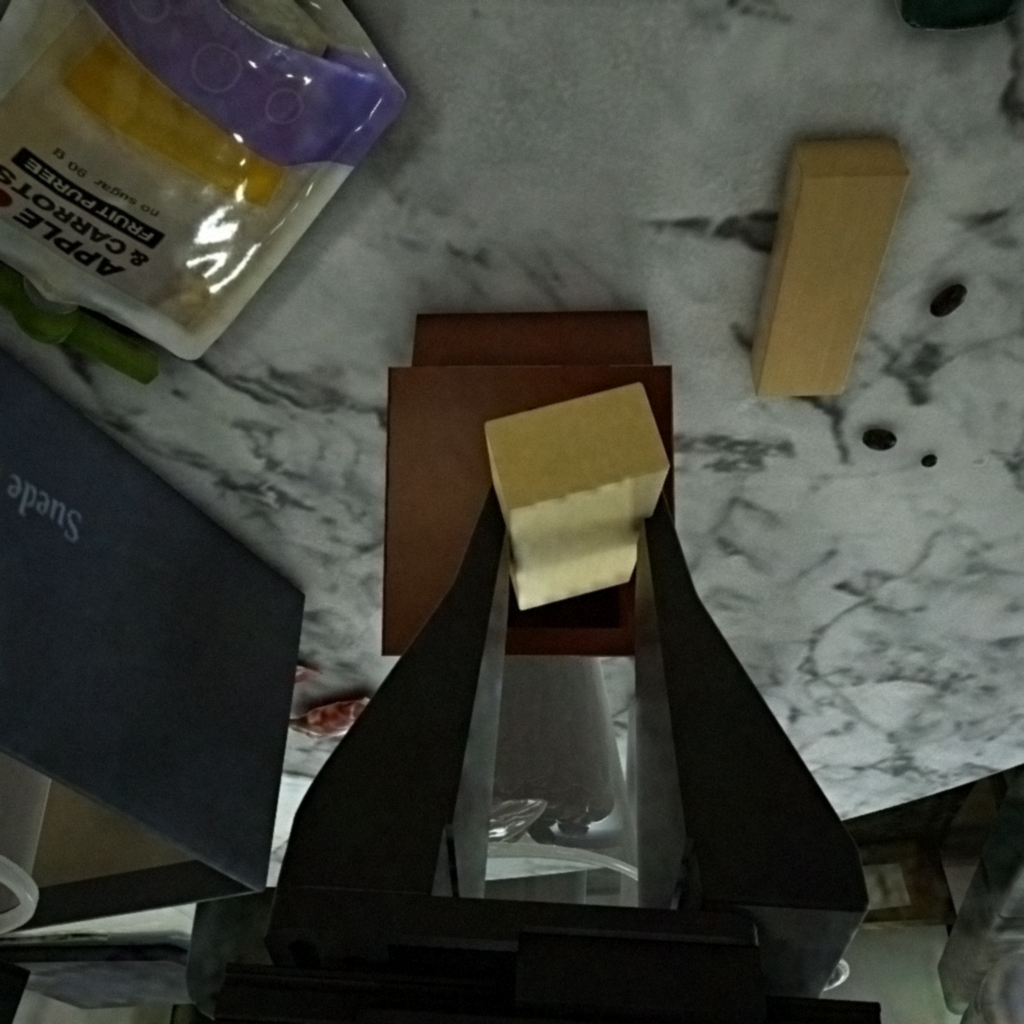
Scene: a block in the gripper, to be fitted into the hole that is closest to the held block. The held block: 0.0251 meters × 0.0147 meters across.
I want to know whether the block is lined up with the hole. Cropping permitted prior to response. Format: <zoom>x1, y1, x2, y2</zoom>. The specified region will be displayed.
<zoom>420, 320, 760, 660</zoom>
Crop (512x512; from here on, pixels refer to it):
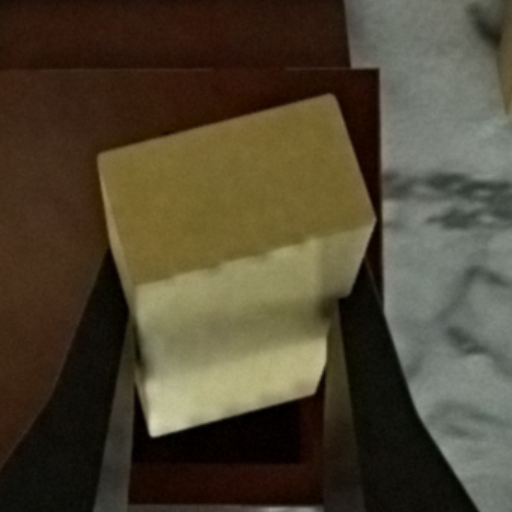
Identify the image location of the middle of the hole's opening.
(209, 394)
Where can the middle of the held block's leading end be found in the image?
(220, 369)
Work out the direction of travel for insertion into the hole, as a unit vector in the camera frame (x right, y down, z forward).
[0.04, 0.15, 0.99]
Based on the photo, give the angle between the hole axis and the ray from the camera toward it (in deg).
4
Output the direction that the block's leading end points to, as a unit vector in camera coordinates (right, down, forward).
[0.03, 0.30, 0.95]
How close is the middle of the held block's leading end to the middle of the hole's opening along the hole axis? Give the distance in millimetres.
Hard to tell from nearly end-on: about 0 to 13 mm. A look from the side would help.
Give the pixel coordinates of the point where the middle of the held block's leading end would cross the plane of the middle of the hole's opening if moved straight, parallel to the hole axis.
(219, 372)
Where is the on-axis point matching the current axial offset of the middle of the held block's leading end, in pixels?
(210, 392)
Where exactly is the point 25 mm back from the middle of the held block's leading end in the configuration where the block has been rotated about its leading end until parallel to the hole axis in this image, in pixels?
(223, 351)
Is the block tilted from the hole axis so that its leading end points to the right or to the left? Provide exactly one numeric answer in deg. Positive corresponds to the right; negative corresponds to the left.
0
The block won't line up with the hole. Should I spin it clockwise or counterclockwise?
Spin it 15° clockwise.
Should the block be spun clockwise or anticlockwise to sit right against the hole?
clockwise
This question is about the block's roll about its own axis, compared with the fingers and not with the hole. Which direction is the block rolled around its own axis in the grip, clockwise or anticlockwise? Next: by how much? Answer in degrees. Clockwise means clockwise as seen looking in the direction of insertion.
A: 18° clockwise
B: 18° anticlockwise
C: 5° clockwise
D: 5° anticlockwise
B
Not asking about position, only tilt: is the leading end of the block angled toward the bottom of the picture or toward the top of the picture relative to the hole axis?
down
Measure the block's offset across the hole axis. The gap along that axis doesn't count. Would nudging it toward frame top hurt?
Yes
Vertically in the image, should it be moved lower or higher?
Lower
